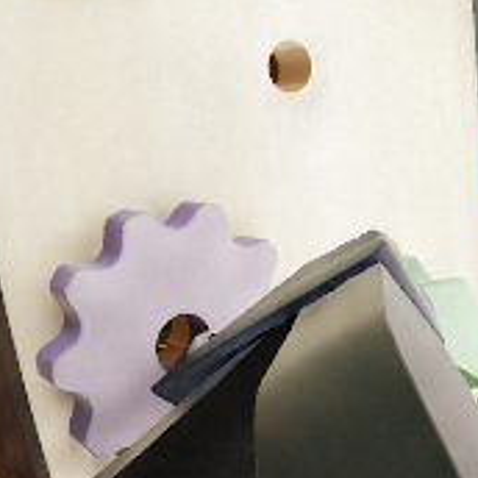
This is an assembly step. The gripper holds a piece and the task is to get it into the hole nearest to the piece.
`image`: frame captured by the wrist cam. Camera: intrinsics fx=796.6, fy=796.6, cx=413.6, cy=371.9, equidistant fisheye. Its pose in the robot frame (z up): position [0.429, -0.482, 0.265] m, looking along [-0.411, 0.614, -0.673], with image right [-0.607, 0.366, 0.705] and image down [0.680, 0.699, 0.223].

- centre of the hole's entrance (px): (184, 345)
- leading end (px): (207, 359)
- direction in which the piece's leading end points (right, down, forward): [-0.72, -0.03, 0.69]
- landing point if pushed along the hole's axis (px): (202, 357)

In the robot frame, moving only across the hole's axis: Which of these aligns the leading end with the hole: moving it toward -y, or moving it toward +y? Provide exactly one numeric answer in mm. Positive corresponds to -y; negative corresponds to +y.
+5

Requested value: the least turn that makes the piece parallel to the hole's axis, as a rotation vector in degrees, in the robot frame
[-8, 8, 0]

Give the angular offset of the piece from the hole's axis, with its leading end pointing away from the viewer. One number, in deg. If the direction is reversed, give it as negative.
+4

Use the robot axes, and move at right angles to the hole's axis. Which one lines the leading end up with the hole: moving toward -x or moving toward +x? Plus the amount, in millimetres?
1 mm +x

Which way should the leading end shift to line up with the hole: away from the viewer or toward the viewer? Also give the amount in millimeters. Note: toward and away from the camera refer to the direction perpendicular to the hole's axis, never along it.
5 mm toward

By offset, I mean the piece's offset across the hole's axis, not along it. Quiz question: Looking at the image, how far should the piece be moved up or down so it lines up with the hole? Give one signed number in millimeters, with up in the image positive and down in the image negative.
+1 mm

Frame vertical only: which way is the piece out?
Toward the bottom

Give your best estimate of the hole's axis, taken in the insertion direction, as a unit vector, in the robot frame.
[0.00, 0.00, -1.00]
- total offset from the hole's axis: 5 mm
